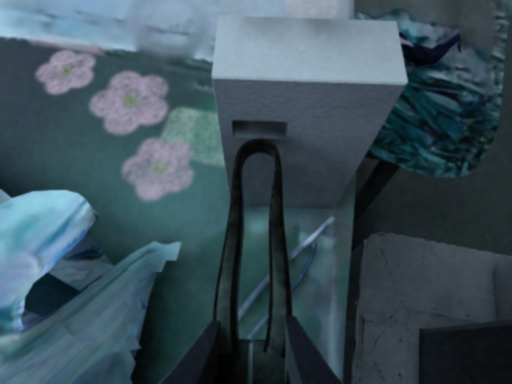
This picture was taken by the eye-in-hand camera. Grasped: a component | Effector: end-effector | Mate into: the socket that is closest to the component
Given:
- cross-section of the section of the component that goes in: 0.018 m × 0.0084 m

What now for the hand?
Turn the component 7° clockwise, as seen from its back end. Then slide it straight in.

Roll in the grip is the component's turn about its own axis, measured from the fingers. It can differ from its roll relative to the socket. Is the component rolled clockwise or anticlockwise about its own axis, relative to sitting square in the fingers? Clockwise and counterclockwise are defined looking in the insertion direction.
Anticlockwise
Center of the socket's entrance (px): (259, 129)
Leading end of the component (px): (259, 143)
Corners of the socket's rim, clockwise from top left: (231, 120), (288, 121), (285, 139), (233, 137)
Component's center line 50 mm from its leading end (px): (254, 275)
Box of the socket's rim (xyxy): [231, 120, 288, 139]
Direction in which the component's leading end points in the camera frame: [0.03, -0.91, 0.41]
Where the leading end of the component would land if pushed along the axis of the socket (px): (259, 129)
